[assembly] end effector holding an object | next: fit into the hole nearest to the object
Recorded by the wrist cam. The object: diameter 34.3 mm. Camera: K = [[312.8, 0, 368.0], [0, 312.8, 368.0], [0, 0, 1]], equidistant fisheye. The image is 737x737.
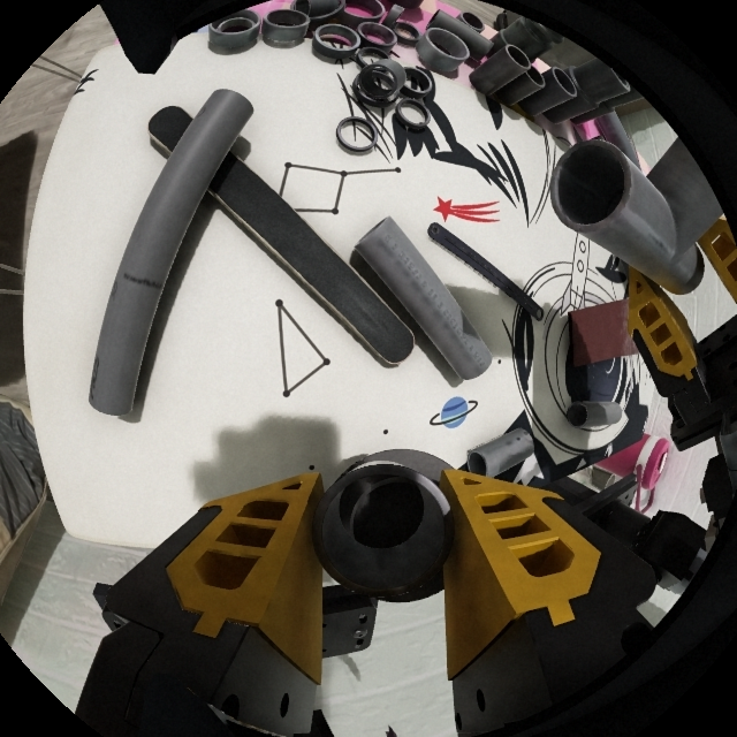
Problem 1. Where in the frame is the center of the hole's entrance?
(401, 525)
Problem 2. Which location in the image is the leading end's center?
(381, 509)
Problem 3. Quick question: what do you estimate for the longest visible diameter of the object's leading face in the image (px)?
99
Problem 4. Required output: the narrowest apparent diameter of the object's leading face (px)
94
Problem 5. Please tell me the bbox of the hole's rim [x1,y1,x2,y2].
[350, 476, 452, 574]
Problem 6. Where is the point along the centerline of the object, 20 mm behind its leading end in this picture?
(382, 521)
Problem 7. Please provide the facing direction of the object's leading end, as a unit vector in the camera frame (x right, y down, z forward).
[0.02, 0.27, 0.96]
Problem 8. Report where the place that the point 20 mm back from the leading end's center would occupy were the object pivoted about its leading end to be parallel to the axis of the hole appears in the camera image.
(382, 505)
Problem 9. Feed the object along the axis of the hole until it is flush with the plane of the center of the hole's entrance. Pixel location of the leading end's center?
(381, 510)
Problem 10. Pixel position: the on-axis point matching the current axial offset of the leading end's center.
(403, 525)
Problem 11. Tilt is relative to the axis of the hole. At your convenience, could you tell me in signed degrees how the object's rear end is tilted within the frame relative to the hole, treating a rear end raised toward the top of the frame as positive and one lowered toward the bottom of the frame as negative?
-13°
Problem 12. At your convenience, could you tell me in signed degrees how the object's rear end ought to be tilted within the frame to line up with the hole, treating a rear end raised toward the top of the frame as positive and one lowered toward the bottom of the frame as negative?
+13°
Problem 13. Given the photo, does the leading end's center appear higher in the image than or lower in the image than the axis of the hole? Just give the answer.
higher
